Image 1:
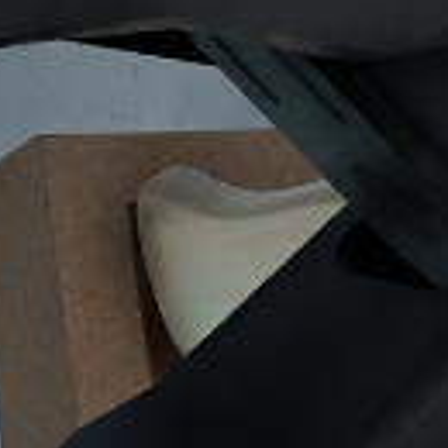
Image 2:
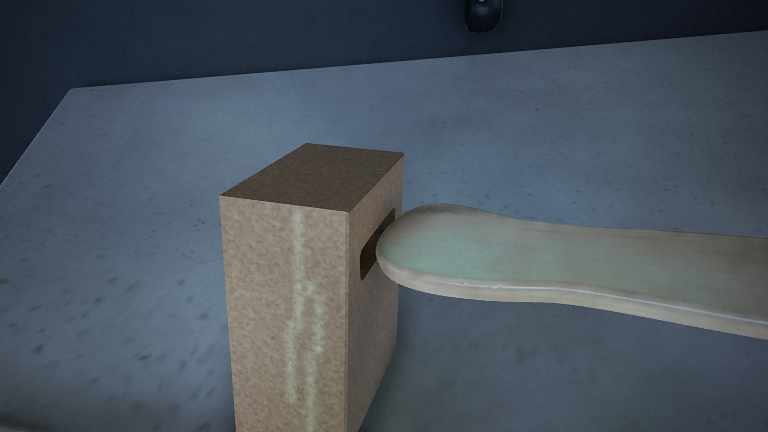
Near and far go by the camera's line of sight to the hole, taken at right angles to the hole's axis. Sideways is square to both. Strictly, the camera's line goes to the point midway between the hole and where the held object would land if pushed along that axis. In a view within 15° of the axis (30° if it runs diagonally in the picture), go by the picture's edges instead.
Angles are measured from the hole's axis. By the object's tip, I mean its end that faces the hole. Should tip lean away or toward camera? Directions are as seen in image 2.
toward
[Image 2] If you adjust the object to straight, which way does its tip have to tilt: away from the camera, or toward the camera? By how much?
Toward the camera, 16 degrees
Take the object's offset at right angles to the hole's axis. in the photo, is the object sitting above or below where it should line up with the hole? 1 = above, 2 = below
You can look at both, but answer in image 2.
1
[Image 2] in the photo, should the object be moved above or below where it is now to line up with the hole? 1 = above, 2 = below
2
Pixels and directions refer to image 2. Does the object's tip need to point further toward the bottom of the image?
No
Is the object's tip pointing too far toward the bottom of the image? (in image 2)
Yes
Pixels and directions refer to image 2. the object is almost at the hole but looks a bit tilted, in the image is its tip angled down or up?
its tip is angled down.
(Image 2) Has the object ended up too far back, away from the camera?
Yes
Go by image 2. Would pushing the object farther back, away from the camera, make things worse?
Yes
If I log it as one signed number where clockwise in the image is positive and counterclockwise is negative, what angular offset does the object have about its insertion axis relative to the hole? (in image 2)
-15°
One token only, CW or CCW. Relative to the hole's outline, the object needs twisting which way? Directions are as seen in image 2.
CW
